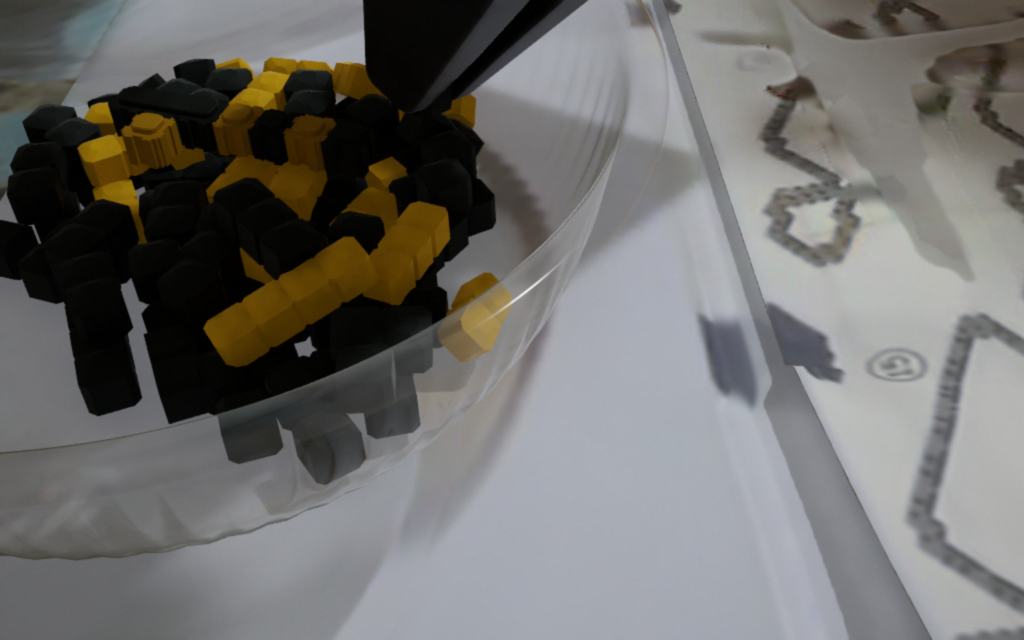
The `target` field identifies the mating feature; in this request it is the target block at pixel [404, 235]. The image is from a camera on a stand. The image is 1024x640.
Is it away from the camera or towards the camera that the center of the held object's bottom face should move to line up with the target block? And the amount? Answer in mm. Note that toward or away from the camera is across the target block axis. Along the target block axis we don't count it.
Towards, 10 mm
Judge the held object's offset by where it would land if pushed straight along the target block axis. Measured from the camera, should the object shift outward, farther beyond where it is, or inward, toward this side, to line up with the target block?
Inward
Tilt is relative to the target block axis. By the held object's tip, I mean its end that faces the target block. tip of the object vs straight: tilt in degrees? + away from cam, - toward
-10°
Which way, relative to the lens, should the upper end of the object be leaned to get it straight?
Toward the lens
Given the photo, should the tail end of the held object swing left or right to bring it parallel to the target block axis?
Left
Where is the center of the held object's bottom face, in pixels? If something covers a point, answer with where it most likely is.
(420, 105)
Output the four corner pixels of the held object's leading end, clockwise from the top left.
(384, 103), (414, 91), (455, 106), (426, 119)
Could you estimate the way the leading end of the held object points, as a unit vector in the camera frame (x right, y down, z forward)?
[-0.14, 0.85, 0.51]
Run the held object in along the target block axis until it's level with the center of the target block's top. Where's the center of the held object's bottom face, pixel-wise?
(429, 198)
